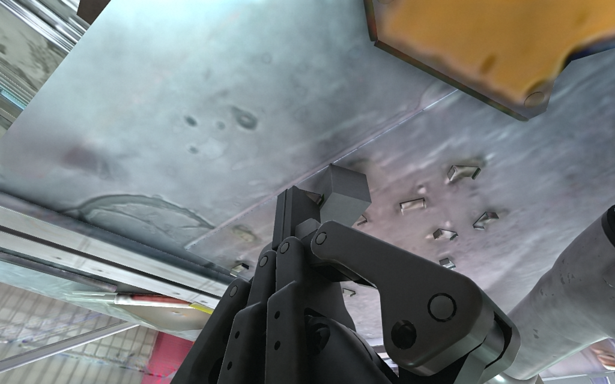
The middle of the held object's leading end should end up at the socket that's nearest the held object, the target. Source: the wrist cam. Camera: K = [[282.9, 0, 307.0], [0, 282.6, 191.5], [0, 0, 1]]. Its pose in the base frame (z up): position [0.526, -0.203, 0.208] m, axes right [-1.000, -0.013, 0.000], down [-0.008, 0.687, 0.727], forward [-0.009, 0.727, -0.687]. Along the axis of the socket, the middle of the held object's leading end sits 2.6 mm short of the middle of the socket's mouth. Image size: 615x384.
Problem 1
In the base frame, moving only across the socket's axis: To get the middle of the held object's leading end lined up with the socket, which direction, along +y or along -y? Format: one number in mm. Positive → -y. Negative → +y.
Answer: -2.5
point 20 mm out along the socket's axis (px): (287, 193)
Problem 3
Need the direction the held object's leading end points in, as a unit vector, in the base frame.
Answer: [-0.91, 0.41, -0.07]
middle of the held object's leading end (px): (318, 201)
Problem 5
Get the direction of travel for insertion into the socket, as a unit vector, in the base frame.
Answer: [-0.93, 0.36, 0.00]
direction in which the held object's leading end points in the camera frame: [0.90, 0.24, 0.35]
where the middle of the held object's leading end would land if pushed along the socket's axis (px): (322, 202)
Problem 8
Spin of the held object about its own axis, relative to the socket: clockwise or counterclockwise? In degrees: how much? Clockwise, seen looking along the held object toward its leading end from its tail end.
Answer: Can't tell exactly from this view: somewhere between 8° clockwise and 26° counterclockwise. I'd look again from closer, or from another side.
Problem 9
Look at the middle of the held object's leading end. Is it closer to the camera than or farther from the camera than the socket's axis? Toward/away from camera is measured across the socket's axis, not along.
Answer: closer
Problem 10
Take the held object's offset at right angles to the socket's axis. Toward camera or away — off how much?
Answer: 3.5 mm toward the camera.
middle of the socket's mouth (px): (320, 202)
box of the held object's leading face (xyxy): [315, 194, 321, 207]
